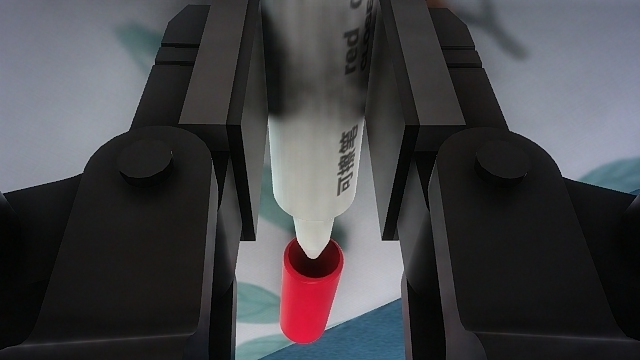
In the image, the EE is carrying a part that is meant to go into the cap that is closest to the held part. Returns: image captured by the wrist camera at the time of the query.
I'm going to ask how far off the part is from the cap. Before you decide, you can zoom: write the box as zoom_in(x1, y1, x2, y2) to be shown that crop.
zoom_in(240, 180, 360, 300)
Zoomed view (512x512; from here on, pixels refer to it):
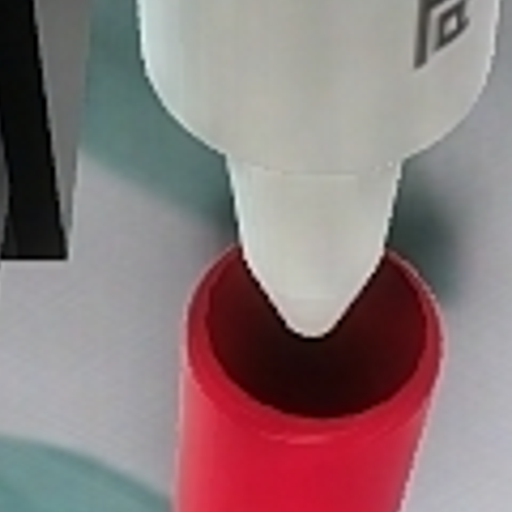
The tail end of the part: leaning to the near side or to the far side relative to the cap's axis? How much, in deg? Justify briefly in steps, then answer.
If it were straight, the part would be seen about 34° from end-on
It's seen about 32° from end-on
Its tail end leans 34 - 32 = 2° to the near side, so its leading end points to the far side
Answer: 2° to the near side
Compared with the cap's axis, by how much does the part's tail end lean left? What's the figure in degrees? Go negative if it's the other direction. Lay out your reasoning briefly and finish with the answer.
Leading end at (311, 316)
20 mm back along its center line: (316, 110)
If it were straight, that would be at (346, 103)
The difference has a component of 29.1 px left
At about 19.13 px/mm, that's 29.1 / 19.13 = 1.5 mm
Its tail end leans asin(1.5 / 20) = 4° that way, so its leading end points right
Answer: +4
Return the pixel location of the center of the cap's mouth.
(316, 321)
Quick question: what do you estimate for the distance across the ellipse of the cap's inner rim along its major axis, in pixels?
219
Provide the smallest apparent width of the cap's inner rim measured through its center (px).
184
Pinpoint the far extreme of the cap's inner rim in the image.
(331, 232)
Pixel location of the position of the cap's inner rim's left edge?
(207, 303)
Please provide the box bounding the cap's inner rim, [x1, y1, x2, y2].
[206, 231, 425, 418]
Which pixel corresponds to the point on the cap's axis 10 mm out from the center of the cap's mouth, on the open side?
(333, 223)
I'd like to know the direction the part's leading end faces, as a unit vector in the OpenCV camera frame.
[-0.02, 0.65, 0.76]
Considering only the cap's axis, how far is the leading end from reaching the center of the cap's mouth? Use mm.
0.7 mm
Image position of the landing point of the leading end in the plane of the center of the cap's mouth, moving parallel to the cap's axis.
(310, 323)
